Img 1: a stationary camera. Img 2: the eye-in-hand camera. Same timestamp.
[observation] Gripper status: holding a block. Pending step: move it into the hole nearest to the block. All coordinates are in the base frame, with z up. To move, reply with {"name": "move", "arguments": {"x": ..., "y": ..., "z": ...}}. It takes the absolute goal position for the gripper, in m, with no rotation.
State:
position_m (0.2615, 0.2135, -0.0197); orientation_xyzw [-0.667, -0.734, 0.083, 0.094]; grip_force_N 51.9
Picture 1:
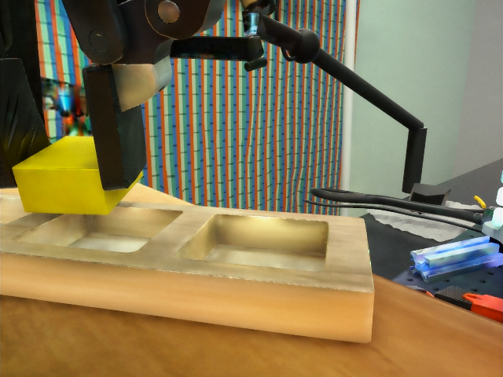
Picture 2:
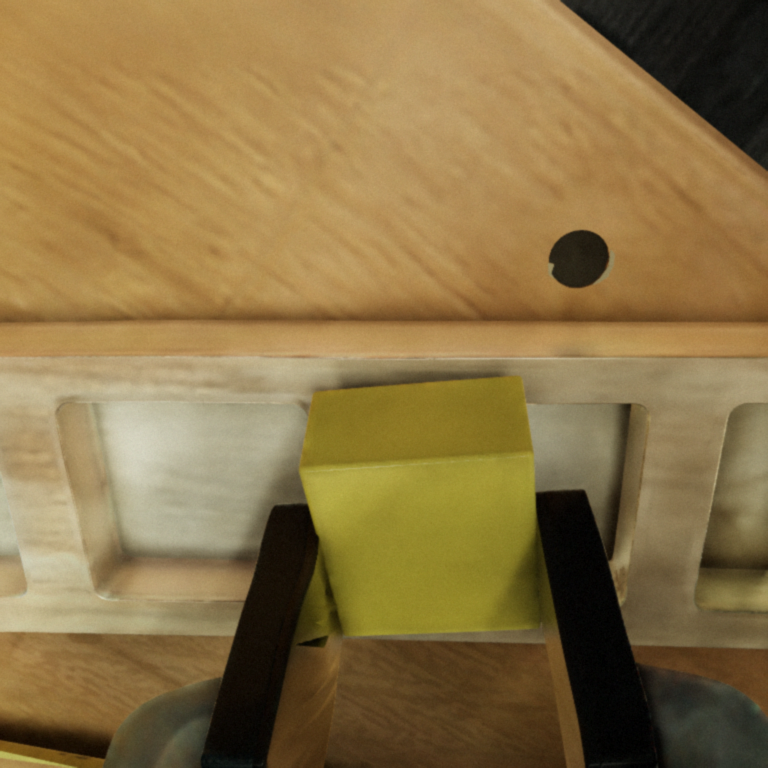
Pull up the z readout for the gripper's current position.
-0.0197 m

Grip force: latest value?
51.9 N

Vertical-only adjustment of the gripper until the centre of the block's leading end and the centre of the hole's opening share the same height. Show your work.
Now at (0.2615, 0.2135, -0.0197)
Move by (0.0000, 0.0000, -0.0068)
x: 0.2615 + 0.0000 = 0.2615
y: 0.2135 + 0.0000 = 0.2135
z: -0.0197 - 0.0068 = -0.0265
=> {"name": "move", "arguments": {"x": 0.2615, "y": 0.2135, "z": -0.0265}}

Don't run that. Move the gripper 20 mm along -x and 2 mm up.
{"name": "move", "arguments": {"x": 0.2415, "y": 0.2135, "z": -0.0177}}
